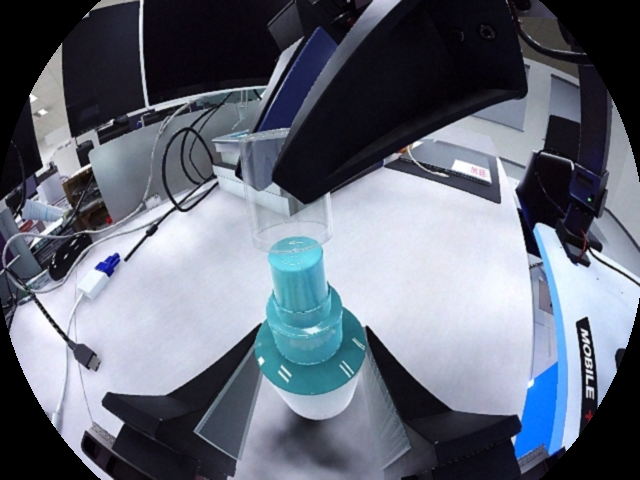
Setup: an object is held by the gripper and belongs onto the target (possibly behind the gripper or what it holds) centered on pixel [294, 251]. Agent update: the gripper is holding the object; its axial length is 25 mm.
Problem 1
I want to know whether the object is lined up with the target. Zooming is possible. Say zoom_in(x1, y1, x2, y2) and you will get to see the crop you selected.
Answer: zoom_in(150, 90, 390, 330)
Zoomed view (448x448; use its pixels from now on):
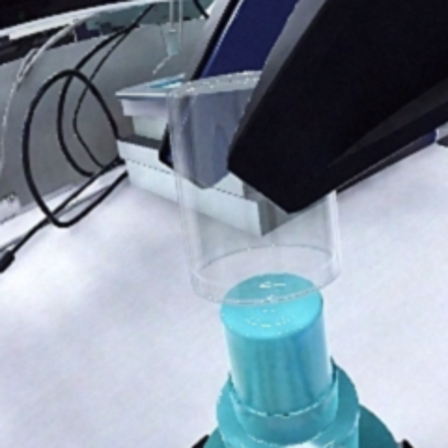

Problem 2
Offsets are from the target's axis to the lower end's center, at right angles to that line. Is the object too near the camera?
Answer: No

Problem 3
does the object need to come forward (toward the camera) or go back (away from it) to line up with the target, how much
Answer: forward, 1.7 mm

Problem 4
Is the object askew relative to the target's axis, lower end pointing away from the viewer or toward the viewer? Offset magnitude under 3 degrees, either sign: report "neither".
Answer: Toward

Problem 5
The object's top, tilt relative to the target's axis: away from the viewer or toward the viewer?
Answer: Away
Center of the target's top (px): (270, 300)
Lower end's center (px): (265, 270)
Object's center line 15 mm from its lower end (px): (252, 160)
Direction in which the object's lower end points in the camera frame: [0.07, 0.91, 0.40]
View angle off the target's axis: 52 degrees
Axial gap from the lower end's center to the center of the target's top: 3.9 mm
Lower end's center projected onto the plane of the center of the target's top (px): (268, 293)
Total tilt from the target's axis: 12 degrees
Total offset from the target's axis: 1.7 mm
